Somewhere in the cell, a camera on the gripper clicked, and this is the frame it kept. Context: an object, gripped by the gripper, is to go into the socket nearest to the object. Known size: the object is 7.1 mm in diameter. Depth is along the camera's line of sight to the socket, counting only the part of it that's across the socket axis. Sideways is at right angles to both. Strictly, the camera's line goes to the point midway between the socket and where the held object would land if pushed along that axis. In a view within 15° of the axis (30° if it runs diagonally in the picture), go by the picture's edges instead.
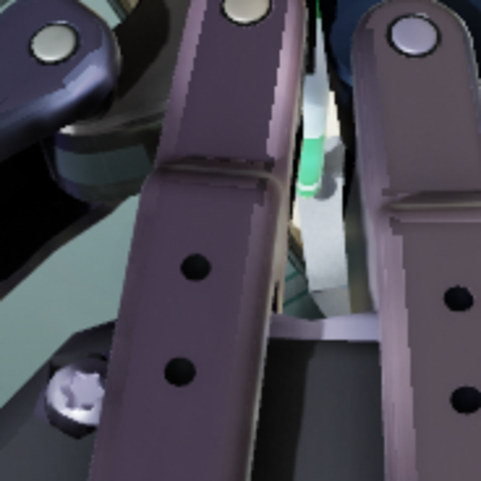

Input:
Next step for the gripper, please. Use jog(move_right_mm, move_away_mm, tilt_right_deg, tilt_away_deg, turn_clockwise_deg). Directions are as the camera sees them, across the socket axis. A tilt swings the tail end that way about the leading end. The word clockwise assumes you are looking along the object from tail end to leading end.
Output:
jog(5.4, 2.2, -8, 1, 0)
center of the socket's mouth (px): (322, 185)
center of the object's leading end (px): (306, 197)
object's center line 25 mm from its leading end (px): (308, 168)
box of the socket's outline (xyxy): [307, 171, 337, 200]
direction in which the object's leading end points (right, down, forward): [-0.02, 0.47, 0.88]
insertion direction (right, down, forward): [0.12, 0.43, 0.89]
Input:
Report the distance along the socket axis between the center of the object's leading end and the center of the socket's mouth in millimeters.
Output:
Hard to tell at this size: roughly 0 to 7 mm. A closer look would help.
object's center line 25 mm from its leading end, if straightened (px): (294, 172)
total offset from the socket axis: 6 mm
